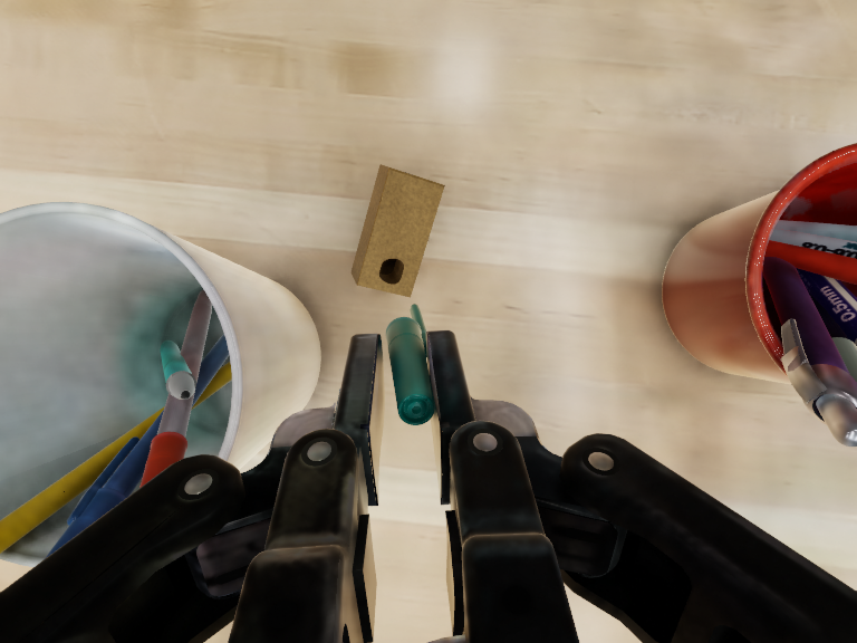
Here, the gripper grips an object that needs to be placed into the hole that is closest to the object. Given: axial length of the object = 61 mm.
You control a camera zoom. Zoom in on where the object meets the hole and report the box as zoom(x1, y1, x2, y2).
zoom(360, 230, 480, 350)
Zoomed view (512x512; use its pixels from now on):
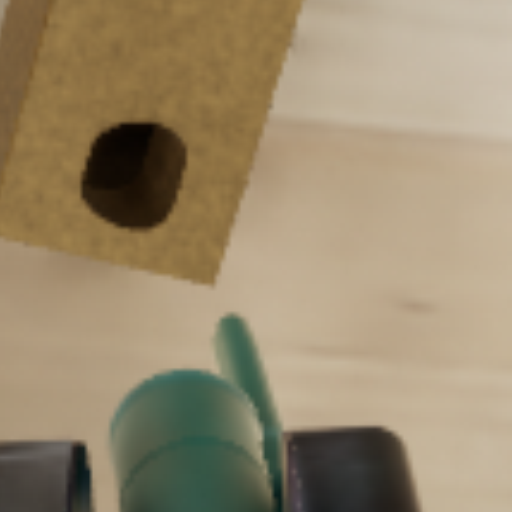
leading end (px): [229, 330]
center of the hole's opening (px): [133, 175]
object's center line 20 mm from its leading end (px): [252, 438]
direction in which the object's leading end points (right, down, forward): [-0.10, -0.38, 0.92]
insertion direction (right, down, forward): [-0.26, -0.35, 0.90]
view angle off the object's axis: 21°
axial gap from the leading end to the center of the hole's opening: 33 mm
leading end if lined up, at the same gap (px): [218, 285]
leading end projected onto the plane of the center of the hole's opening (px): [143, 213]
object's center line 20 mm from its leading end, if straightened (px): [300, 426]

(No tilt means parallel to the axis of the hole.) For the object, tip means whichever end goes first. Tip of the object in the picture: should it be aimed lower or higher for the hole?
lower

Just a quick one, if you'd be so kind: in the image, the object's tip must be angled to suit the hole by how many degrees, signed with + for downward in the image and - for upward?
+2°

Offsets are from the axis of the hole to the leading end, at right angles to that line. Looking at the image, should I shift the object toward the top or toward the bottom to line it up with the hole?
Shift it toward the top of the image.

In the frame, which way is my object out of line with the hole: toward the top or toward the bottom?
bottom

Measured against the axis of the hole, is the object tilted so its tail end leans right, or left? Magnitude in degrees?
9° left

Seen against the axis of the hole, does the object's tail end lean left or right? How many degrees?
9° left

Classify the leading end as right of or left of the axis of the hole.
right

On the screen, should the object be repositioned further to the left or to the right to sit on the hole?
It should be repositioned further to the left.
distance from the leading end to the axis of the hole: 4 mm
